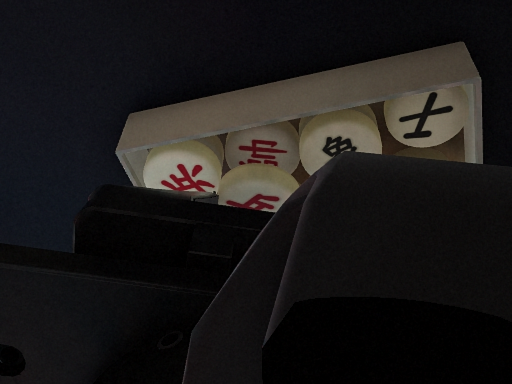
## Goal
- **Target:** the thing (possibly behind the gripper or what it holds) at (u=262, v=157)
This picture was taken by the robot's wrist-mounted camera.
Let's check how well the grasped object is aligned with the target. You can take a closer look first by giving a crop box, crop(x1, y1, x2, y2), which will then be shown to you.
crop(180, 80, 340, 240)
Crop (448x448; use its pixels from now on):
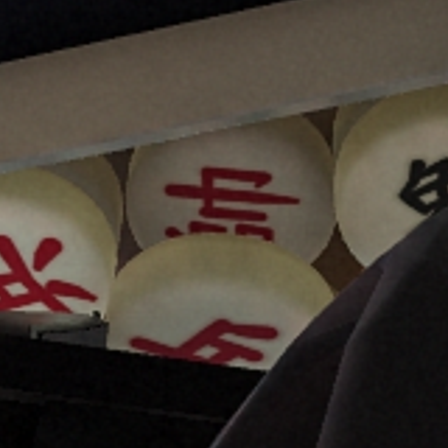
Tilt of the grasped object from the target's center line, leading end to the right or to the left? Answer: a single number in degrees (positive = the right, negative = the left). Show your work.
Leading end at (223, 301)
10 mm back along its center line: (217, 369)
If it were straight, that would be at (219, 360)
The difference has a component of 1.4 px to the left
At about 8.9 px/mm, that's 1.4 / 8.9 = 0.2 mm
Its rear end leans asin(0.2 / 10) = 1° that way, so its leading end points to the right
Final answer: 1
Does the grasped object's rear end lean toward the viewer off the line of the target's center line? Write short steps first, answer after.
Leading end at (223, 301)
10 mm back along its center line: (217, 369)
If it were straight, that would be at (219, 360)
The difference has a component of 9.8 px away from the viewer
At about 6.39 px/mm, that's 9.8 / 6.39 = 1.5 mm
Its rear end leans asin(1.5 / 10) = 9° that way, so its leading end points toward the viewer
Final answer: No
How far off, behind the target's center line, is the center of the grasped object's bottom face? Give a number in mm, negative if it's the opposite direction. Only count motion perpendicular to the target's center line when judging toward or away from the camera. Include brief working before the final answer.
Leading end at (223, 301), target at (230, 217)
Gap along the axis ≈ 15.5 mm
Pushed straight on, it lands at (228, 218)
Its miss has a component of 0.7 px away from the viewer
Scale that way ≈ 6.31 px/mm
Offset = 0.7 / 6.31 = 0.1 mm
Final answer: 0.1
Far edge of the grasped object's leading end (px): (219, 369)
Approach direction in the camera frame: [0.05, -0.67, 0.74]
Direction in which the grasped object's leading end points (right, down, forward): [0.07, -0.78, 0.63]
